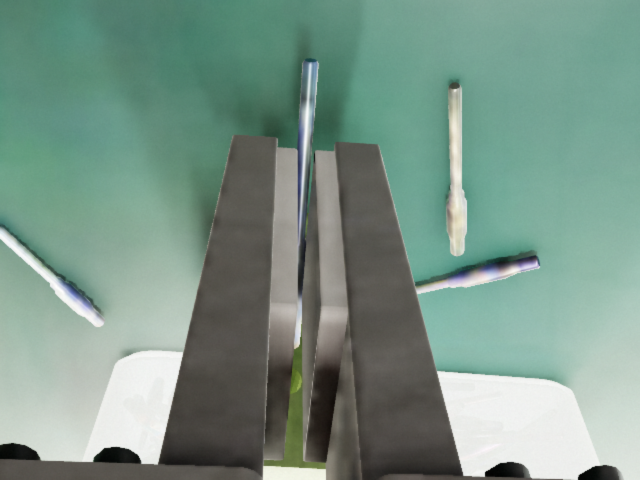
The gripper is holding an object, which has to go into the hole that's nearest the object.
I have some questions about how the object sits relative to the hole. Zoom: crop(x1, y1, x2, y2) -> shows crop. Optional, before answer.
crop(170, 220, 400, 450)
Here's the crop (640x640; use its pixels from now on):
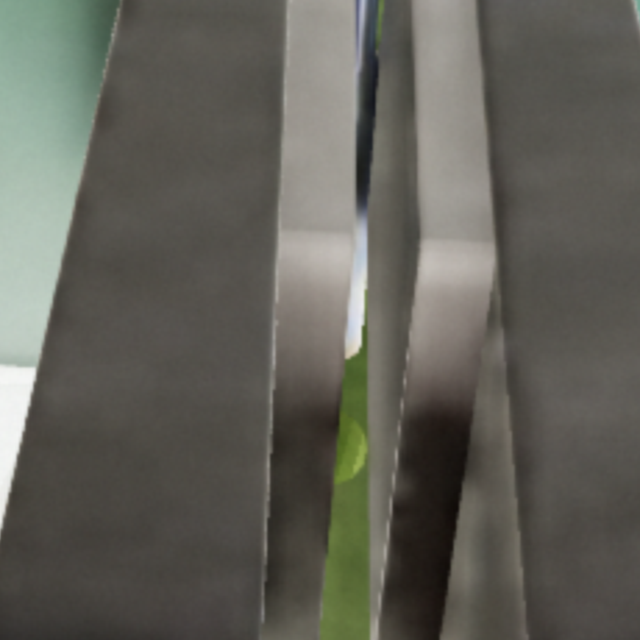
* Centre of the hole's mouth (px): [326, 446]
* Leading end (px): [335, 348]
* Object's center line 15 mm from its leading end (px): [349, 151]
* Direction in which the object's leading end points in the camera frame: [-0.08, 0.85, 0.52]
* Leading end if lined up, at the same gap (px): [343, 376]
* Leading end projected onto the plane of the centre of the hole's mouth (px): [319, 419]
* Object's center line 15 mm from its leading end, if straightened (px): [360, 235]

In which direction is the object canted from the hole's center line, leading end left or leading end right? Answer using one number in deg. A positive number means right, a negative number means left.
7

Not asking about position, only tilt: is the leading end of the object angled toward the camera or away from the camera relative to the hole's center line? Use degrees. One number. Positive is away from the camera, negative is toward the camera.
-24

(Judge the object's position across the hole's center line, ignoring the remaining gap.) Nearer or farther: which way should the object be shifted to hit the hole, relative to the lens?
Nearer

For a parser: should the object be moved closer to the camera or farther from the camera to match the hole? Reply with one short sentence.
It should be moved closer to the camera.
